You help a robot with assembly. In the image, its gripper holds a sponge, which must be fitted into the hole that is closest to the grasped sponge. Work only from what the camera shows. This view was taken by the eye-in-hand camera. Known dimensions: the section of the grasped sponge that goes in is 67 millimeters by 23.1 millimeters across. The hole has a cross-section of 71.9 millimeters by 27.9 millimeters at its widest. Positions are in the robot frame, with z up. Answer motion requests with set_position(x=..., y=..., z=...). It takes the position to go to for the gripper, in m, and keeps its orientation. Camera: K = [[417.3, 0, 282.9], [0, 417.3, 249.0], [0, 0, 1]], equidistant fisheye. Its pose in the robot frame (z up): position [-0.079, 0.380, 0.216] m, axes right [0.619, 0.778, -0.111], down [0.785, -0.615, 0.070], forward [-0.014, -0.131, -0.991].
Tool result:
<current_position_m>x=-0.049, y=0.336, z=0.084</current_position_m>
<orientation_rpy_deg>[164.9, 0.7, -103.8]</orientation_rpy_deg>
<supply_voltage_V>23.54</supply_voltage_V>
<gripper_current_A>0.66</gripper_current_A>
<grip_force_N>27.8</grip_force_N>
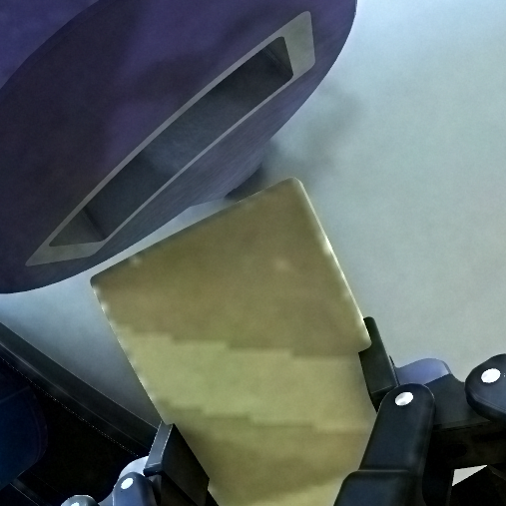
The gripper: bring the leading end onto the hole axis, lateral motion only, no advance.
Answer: set_position(x=-0.049, y=0.349, z=0.104)

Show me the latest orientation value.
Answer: [164.9, 0.7, -103.8]
